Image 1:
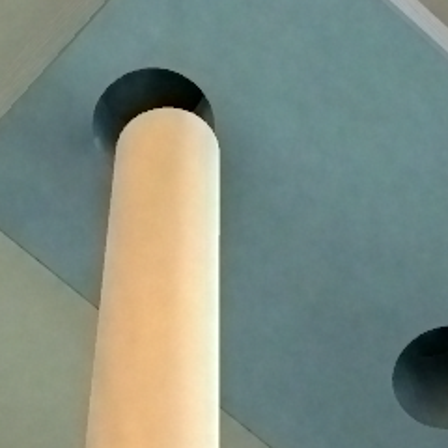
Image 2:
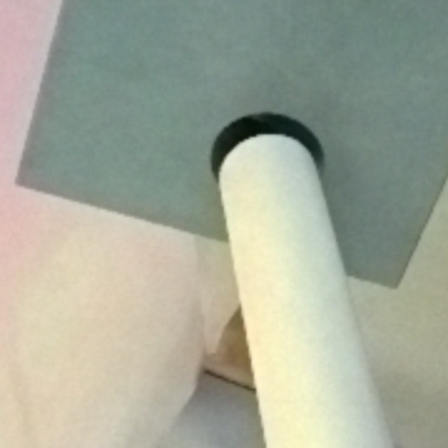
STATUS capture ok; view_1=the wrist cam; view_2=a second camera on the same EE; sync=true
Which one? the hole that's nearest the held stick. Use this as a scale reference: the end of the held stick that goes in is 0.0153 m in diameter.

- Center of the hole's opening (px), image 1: [153, 126]
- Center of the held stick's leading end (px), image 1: [167, 151]
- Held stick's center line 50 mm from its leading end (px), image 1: [160, 354]
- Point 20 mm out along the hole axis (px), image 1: [154, 172]
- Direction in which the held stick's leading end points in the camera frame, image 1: [0.09, -0.56, 0.82]
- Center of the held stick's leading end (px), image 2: [267, 175]
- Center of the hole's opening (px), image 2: [267, 162]
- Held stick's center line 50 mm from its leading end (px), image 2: [315, 375]
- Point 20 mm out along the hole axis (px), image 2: [260, 235]
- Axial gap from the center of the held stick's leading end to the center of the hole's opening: 7.4 mm
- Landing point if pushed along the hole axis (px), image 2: [270, 149]
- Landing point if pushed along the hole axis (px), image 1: [166, 135]
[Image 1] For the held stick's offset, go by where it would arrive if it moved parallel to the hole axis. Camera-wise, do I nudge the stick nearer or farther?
nearer
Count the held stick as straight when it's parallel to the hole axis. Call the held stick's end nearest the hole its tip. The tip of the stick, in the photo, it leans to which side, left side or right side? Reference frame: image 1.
right
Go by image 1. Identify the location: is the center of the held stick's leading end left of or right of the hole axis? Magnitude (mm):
Right, 2.0 mm
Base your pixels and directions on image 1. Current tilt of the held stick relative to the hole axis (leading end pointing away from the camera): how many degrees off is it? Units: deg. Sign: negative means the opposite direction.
-10
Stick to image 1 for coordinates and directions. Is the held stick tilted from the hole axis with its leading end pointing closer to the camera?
Yes
